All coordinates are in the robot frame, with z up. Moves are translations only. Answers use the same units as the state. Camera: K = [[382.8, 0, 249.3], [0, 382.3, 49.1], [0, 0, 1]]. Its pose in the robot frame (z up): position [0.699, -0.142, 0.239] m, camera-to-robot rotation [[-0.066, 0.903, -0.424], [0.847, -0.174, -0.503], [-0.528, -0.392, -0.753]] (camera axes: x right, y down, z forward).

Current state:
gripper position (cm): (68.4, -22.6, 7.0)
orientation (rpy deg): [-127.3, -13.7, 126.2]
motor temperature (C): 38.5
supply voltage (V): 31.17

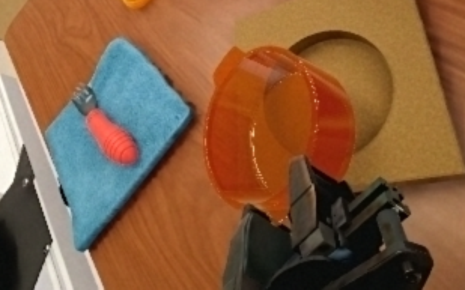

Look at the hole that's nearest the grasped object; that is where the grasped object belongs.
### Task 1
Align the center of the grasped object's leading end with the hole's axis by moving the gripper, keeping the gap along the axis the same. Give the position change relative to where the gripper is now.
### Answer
(-2.9, 1.0, 0.0)
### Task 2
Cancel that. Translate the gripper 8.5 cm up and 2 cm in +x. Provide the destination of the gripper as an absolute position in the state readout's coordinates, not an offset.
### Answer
(70.4, -22.6, 15.5)
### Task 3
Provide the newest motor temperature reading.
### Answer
38.5 C
